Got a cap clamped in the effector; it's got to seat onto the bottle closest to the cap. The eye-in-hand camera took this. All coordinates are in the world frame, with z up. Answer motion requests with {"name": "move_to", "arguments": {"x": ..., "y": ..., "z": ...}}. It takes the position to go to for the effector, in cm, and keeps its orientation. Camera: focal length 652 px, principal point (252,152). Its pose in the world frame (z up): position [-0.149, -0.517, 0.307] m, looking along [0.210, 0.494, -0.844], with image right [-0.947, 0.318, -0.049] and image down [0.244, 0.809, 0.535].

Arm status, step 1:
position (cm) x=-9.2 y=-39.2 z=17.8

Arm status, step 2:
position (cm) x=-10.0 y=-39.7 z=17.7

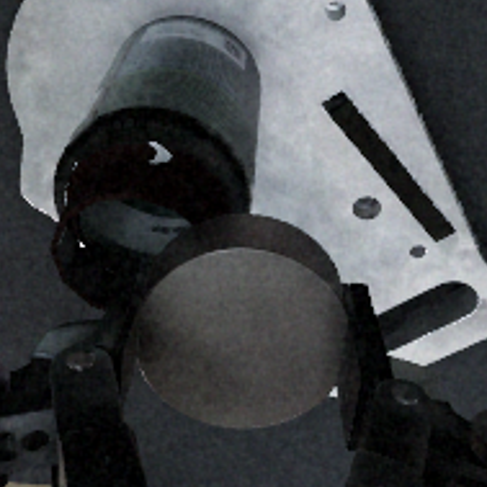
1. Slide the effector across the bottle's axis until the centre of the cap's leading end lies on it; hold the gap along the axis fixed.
{"name": "move_to", "arguments": {"x": -7.2, "y": -41.2, "z": 17.7}}
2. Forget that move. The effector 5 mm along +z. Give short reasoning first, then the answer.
Now at x=-10.0 y=-39.7 z=17.7
Move by x=0.0 y=0.0 z=0.5
x: -10.0 + 0.0 = -10.0
y: -39.7 + 0.0 = -39.7
z: 17.7 + 0.5 = 18.2
=> {"name": "move_to", "arguments": {"x": -10.0, "y": -39.7, "z": 18.2}}
